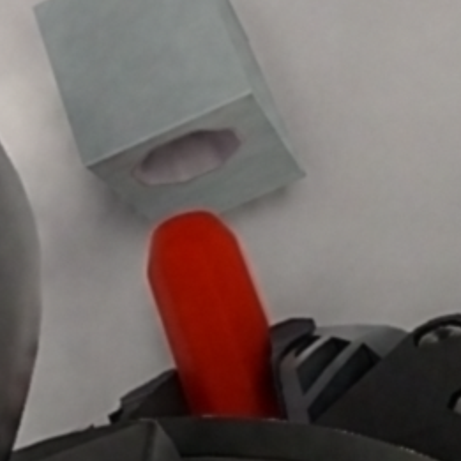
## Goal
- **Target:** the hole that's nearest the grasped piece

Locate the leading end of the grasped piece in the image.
(182, 226)
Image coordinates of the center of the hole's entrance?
(188, 158)
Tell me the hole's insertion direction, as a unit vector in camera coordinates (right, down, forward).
[-0.26, -0.84, 0.47]
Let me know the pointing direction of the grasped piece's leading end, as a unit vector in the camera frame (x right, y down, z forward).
[-0.24, -0.83, 0.51]
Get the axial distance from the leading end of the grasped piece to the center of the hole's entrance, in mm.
12.3 mm
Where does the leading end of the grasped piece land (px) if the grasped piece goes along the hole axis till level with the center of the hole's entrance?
(162, 169)
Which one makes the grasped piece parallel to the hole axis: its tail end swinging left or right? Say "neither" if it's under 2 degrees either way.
neither
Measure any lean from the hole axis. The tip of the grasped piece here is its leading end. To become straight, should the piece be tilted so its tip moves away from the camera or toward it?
It should be tilted so its tip moves toward the camera.
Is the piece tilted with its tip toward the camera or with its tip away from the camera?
It's tilted 2.6° with its tip away from the camera.
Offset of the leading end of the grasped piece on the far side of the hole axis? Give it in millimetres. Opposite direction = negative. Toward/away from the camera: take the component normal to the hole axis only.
+1.1
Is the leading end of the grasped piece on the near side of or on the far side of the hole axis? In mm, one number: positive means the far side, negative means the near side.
+1.1
